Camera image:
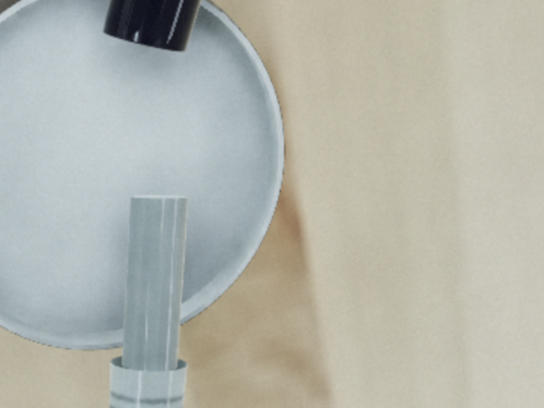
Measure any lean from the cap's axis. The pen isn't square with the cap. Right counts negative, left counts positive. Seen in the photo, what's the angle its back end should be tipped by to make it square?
13.1°
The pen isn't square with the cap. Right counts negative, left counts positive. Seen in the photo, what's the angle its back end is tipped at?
-13.1°
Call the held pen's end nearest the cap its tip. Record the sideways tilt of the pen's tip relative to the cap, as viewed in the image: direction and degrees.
Left, 13.1°
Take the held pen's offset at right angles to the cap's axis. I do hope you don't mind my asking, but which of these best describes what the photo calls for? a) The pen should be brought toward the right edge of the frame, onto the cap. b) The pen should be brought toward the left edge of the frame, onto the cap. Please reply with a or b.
b
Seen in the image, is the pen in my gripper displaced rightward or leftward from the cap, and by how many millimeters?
Rightward, 9 mm
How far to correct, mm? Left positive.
9 mm
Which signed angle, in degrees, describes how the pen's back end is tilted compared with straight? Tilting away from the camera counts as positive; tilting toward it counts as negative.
-7.6°
